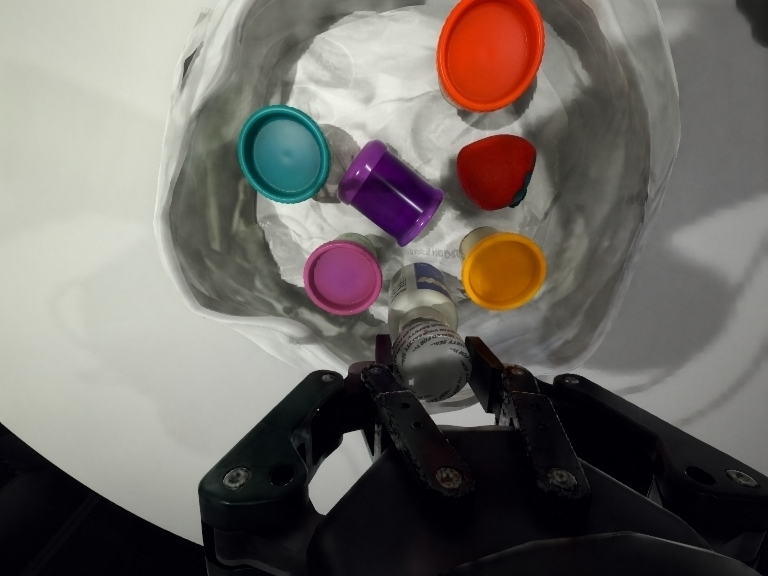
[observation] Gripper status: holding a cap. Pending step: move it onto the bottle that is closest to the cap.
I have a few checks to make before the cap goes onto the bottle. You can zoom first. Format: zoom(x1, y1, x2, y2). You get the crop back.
zoom(340, 250, 490, 400)
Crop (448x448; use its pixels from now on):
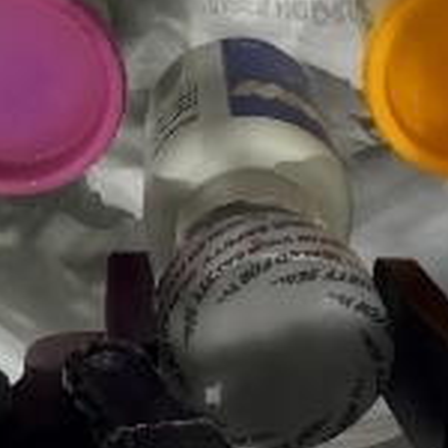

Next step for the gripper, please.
Swing the cap's back end 4 deg left, pivoting on its leading end. Shift the cap 5 mm away from the camera. Then slide it straight on.

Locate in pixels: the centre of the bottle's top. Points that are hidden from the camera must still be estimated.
(255, 271)

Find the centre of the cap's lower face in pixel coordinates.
(258, 301)

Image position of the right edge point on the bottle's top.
(339, 261)

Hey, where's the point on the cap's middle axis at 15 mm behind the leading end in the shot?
(272, 352)

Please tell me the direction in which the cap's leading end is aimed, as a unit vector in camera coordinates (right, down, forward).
[-0.03, -0.37, 0.93]

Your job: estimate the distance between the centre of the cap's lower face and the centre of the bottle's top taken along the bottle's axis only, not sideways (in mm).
17 mm

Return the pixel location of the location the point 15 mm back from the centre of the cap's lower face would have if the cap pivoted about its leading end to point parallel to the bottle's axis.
(265, 353)

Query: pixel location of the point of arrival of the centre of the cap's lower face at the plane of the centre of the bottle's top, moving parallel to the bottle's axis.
(250, 251)

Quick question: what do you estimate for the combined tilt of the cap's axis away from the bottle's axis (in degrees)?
4 deg
